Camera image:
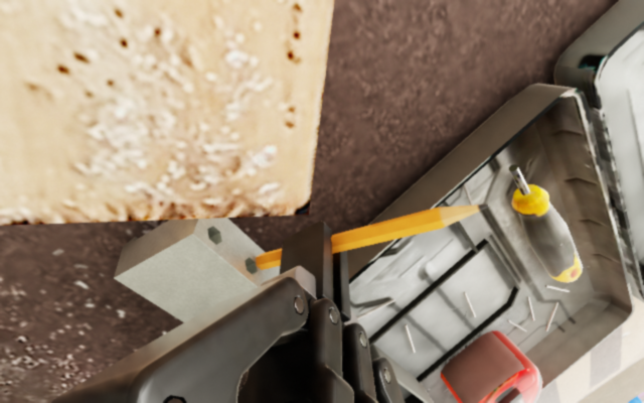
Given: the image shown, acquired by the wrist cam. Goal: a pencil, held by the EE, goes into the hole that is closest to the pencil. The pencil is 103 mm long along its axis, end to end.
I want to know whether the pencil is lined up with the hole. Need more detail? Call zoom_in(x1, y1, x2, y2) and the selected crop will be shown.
zoom_in(200, 240, 310, 350)
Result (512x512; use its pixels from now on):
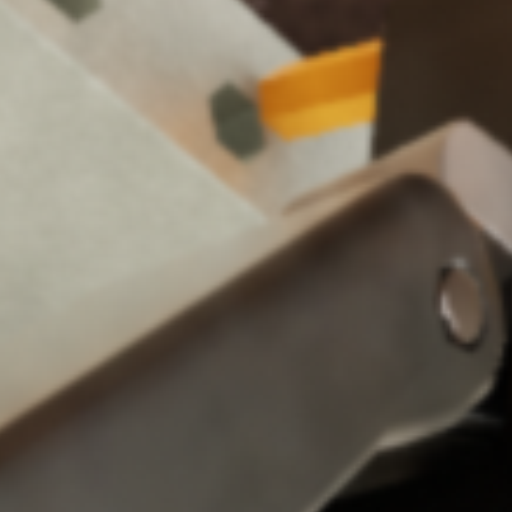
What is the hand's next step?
Swing the pencil's rear end 9° toward the top of the picture and 11° to the far side, pivoting on its leading end. Move the pencil 5.9 mm to the near side. Then guide it straight in.
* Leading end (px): (283, 103)
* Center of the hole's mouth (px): (237, 123)
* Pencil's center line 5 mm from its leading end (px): (319, 94)
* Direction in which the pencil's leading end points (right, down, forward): [-0.81, 0.27, 0.52]
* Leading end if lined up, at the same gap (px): (253, 115)
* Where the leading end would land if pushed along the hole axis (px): (268, 110)
